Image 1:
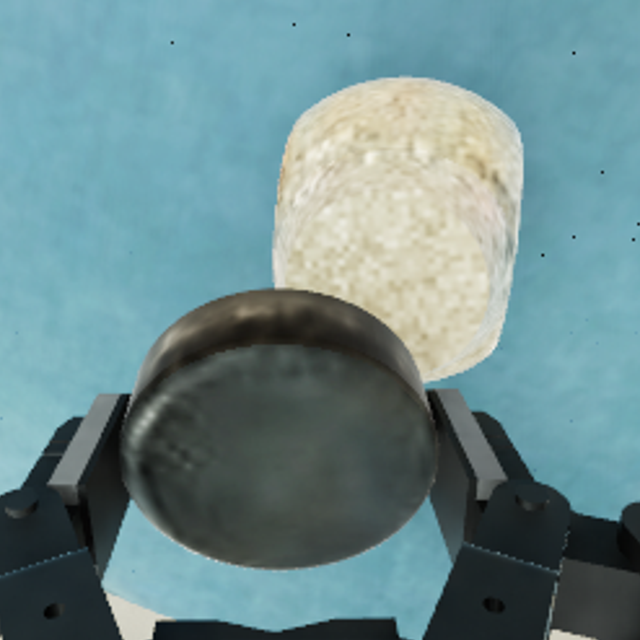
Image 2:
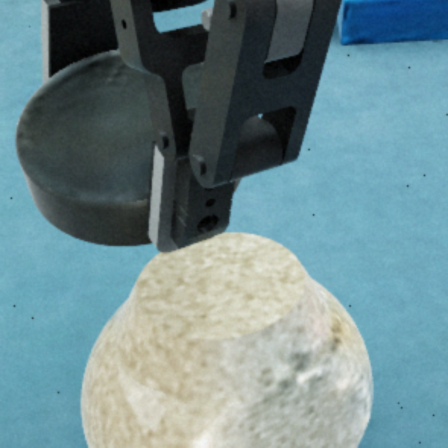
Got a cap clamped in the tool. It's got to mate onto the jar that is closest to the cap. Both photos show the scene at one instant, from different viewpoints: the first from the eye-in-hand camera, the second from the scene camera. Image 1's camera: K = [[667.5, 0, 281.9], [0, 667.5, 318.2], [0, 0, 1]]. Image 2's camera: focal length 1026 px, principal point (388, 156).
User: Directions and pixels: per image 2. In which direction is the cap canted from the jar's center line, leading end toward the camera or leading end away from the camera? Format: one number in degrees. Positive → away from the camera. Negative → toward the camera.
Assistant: 15
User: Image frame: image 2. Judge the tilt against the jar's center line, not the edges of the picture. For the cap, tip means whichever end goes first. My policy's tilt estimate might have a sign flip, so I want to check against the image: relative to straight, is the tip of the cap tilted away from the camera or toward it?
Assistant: The tip is tilted away from the camera.
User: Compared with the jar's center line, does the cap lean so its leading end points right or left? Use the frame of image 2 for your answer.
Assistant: right
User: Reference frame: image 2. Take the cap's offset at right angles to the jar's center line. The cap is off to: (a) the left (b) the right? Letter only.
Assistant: a
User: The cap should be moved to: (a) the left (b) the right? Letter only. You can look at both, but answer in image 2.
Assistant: b
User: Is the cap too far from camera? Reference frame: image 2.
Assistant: Yes
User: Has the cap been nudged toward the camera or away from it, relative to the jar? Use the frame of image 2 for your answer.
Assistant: Away from it
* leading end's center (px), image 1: (279, 411)
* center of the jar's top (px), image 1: (384, 291)
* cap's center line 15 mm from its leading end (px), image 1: (278, 458)
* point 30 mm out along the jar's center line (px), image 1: (373, 339)
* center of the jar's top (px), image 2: (221, 282)
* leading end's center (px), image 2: (138, 162)
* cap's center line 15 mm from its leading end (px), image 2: (131, 128)
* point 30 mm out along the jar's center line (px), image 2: (214, 206)
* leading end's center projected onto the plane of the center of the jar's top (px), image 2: (152, 267)
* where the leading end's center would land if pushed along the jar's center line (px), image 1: (310, 334)
